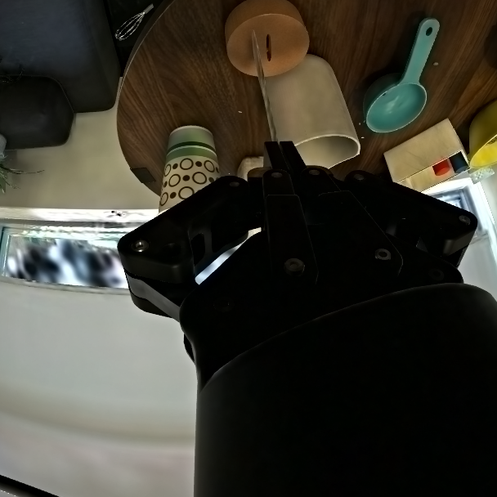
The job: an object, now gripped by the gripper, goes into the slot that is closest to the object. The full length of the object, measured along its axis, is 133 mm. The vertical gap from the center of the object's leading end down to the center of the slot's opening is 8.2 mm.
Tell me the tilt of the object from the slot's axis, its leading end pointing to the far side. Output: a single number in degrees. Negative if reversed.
10

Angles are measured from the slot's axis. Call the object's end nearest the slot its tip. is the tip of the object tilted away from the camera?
yes

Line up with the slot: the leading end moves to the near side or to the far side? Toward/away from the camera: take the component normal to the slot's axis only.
far side

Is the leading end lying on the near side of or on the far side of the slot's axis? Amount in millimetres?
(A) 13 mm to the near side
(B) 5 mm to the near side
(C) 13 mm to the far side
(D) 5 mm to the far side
A

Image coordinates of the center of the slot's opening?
[268, 48]

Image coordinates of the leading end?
[254, 45]

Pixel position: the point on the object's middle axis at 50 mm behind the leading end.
[262, 83]

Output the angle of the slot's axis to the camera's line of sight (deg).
42°

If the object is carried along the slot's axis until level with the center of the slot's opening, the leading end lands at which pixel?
[253, 39]
